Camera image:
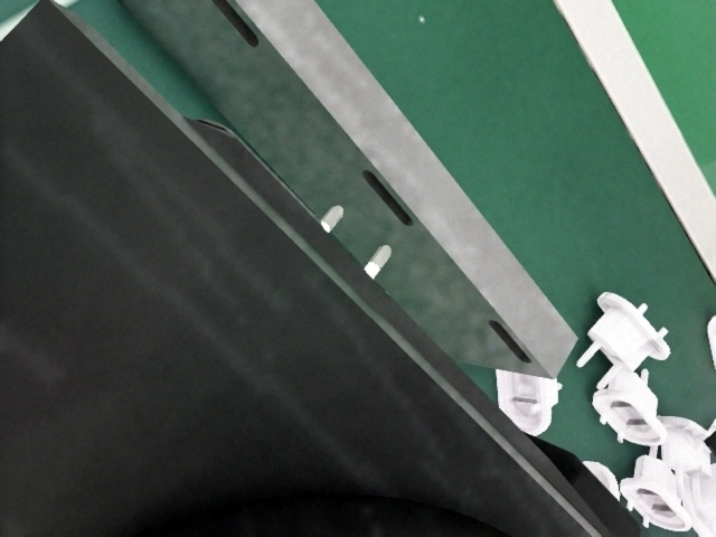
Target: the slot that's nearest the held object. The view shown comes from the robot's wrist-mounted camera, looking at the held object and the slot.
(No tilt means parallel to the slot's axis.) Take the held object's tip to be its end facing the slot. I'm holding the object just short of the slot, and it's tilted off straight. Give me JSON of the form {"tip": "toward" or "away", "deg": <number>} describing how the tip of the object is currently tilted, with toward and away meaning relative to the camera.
{"tip": "away", "deg": 3}
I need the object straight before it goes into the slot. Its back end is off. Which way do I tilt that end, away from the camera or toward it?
Away from the camera.
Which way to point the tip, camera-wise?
Toward the camera.
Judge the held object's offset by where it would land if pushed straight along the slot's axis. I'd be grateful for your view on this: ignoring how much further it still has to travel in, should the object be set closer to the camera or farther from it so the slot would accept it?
farther
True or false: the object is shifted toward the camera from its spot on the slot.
True
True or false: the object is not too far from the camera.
True
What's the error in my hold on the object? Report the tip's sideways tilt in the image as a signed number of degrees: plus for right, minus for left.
-2°
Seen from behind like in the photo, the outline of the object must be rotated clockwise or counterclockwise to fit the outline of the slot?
clockwise
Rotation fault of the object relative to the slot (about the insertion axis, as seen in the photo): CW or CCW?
CCW
